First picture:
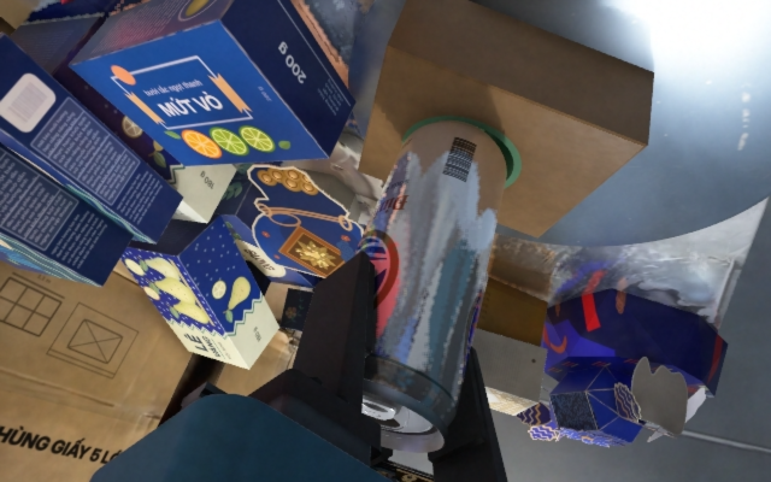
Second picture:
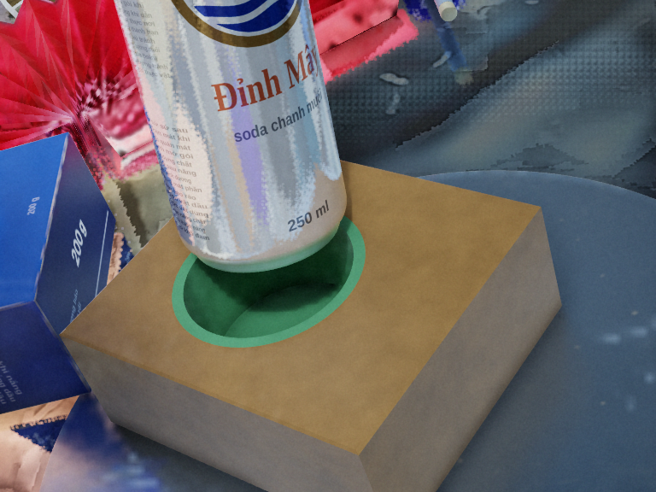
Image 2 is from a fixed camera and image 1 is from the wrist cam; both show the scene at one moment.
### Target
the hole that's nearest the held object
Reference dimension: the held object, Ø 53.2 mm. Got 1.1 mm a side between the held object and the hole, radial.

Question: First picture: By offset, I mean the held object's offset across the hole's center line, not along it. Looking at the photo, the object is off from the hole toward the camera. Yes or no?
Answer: Yes
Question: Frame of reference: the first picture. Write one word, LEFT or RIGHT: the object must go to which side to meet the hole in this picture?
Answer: RIGHT
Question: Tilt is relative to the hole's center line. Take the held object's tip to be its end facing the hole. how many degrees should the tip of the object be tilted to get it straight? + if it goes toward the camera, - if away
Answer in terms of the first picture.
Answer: +12°
